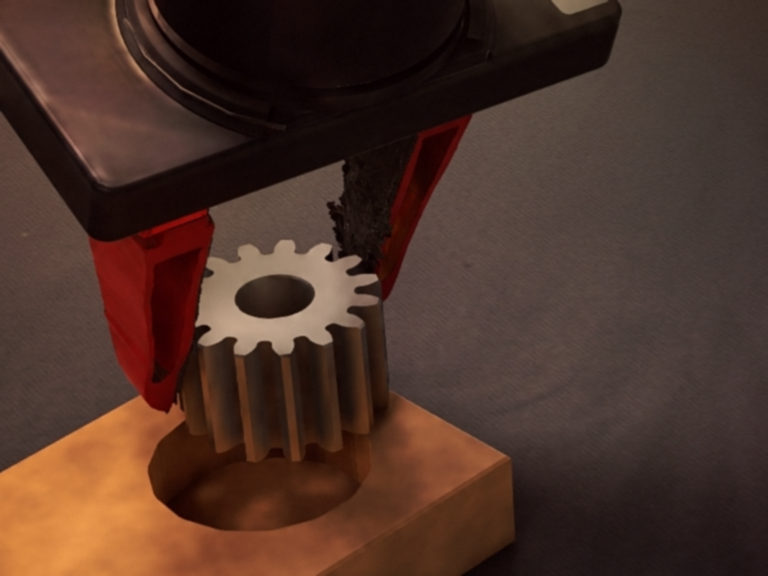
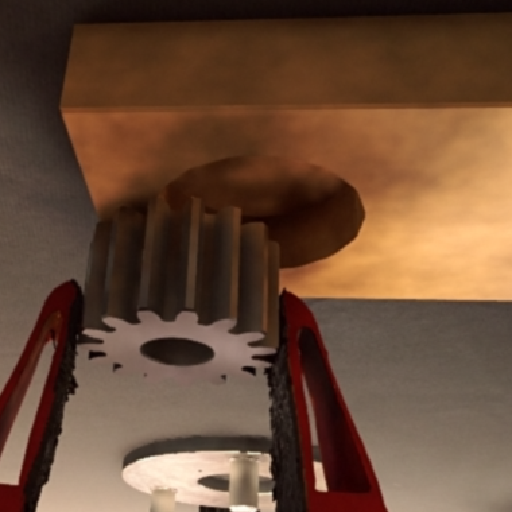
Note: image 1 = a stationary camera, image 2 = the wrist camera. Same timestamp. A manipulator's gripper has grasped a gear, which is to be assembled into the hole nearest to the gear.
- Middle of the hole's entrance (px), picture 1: (260, 462)
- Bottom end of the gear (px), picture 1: (286, 401)
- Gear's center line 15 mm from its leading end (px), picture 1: (279, 339)
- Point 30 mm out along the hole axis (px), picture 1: (246, 335)
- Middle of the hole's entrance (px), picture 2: (257, 220)
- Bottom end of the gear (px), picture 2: (184, 248)
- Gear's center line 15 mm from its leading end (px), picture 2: (180, 308)
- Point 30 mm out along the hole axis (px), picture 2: (254, 351)
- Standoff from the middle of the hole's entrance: 0.6 mm
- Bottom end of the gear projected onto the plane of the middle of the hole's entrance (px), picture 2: (184, 246)
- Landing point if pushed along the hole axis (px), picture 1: (286, 404)

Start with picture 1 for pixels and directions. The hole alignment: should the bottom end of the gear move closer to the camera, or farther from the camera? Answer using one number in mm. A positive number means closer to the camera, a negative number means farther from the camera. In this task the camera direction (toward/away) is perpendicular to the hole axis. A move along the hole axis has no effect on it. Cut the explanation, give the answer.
18.8

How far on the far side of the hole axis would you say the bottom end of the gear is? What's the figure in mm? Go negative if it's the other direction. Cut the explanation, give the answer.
18.8

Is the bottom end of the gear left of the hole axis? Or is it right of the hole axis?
Right

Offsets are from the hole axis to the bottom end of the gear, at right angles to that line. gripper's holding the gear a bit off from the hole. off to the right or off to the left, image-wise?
to the right
